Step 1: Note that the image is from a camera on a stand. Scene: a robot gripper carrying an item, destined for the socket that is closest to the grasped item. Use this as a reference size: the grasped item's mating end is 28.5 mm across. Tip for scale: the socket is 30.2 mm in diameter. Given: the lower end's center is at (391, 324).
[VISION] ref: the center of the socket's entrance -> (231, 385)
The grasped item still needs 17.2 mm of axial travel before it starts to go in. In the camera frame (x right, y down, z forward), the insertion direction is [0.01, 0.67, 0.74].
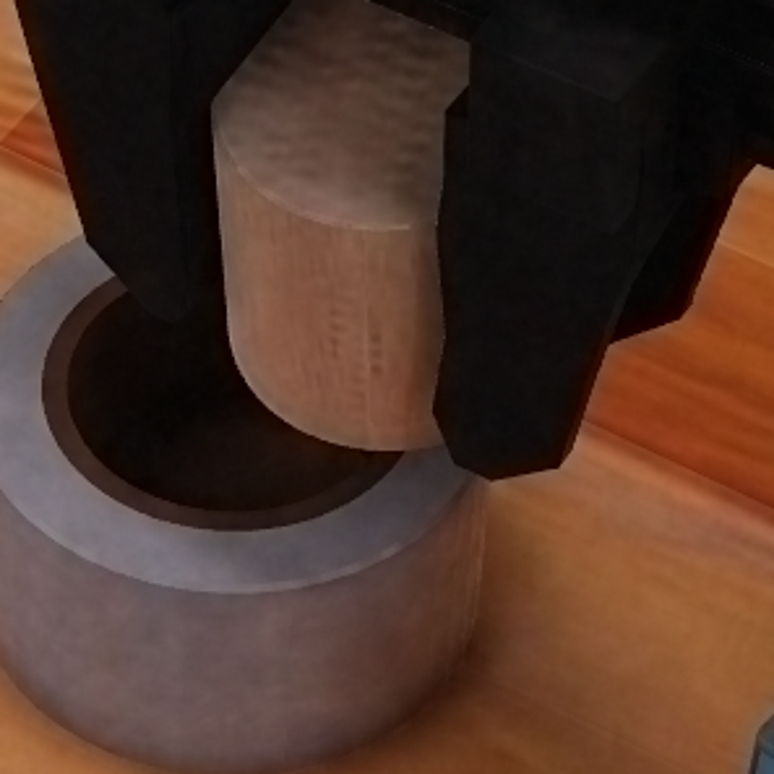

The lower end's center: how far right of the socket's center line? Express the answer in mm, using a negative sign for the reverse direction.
13.9
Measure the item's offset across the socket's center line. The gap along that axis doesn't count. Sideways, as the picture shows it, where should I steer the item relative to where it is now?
Further left
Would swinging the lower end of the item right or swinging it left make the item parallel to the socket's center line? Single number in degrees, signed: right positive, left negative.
-4
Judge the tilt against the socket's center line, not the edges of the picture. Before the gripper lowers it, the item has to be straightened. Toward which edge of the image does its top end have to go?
Right
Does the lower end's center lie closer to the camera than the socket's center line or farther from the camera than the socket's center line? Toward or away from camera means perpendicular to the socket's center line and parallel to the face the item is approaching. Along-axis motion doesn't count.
Closer
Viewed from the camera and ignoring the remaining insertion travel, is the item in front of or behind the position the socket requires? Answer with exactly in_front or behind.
in_front
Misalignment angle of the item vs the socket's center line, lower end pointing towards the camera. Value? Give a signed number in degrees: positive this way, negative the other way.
-6
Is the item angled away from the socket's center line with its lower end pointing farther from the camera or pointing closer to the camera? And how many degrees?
6° farther
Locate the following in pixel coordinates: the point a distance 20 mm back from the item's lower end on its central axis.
(386, 179)
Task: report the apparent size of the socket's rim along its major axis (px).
330
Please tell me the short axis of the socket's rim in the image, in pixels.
245
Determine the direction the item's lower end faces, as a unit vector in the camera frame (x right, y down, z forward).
[0.08, 0.59, 0.80]
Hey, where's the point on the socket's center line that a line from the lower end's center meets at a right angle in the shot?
(235, 254)
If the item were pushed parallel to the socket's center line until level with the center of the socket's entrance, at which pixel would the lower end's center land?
(383, 455)
